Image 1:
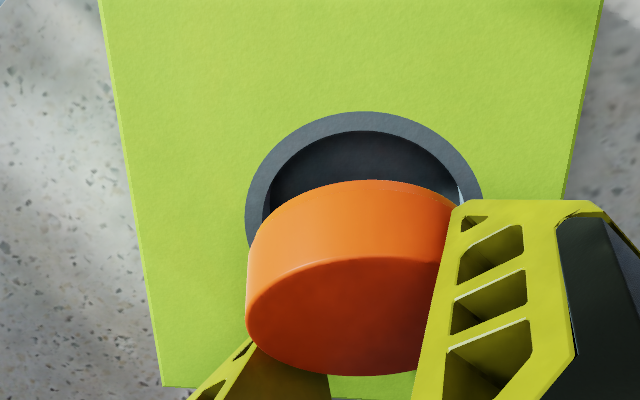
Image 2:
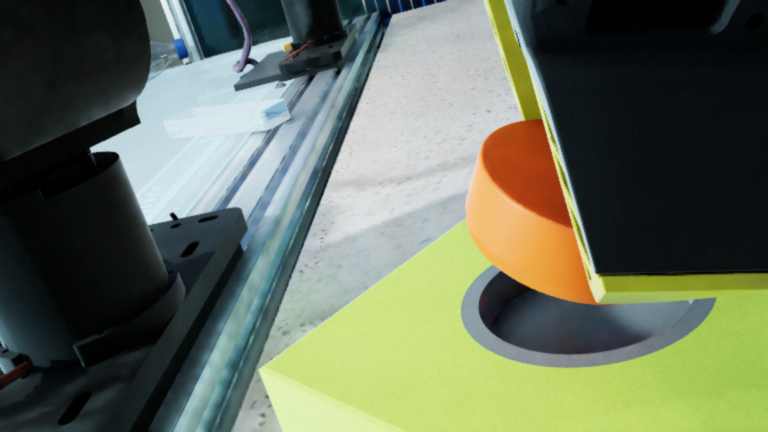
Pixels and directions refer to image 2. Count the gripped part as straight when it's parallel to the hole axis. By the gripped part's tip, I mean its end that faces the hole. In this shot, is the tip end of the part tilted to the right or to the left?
It's tilted to the left.
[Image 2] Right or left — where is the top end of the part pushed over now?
It is pushed over to the right.
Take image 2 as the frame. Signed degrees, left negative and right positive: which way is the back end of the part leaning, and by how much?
+23°
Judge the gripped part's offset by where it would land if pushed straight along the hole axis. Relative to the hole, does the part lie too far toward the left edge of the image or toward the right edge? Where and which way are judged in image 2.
It lies too far toward the left edge.
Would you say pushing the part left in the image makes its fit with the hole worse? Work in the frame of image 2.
Yes
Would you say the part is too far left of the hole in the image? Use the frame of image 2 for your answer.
Yes
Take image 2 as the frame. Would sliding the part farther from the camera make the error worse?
Yes
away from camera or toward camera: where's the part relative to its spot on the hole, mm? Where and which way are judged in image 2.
away from camera, 1 mm
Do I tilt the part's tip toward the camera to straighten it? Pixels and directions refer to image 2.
Yes.
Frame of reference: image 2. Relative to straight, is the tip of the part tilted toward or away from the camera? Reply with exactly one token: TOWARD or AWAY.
AWAY
